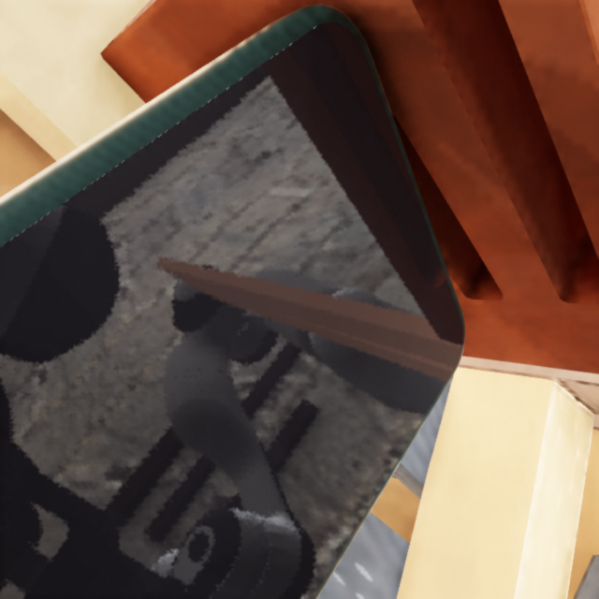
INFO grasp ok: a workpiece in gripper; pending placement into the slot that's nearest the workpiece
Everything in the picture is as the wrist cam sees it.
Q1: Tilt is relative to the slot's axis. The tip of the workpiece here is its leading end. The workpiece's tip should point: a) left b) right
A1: a

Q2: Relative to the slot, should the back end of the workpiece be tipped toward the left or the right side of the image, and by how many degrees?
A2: Toward the right side, 11 degrees

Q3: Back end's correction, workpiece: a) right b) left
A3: a

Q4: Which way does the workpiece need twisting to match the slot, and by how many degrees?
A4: Counterclockwise, 3°

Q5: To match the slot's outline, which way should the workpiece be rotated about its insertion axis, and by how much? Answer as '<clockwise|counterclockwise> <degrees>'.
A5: counterclockwise 3

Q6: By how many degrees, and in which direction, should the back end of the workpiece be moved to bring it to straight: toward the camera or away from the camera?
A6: 8°, away from the camera

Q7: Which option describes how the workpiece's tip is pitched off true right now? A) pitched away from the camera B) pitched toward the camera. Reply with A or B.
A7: A

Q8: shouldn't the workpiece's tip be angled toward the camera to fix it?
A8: yes

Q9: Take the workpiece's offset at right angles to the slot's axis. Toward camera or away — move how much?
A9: 5.3 mm away from the camera.

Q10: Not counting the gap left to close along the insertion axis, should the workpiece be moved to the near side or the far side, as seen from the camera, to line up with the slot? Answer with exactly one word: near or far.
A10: far

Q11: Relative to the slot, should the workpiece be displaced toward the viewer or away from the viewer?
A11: Away from the viewer
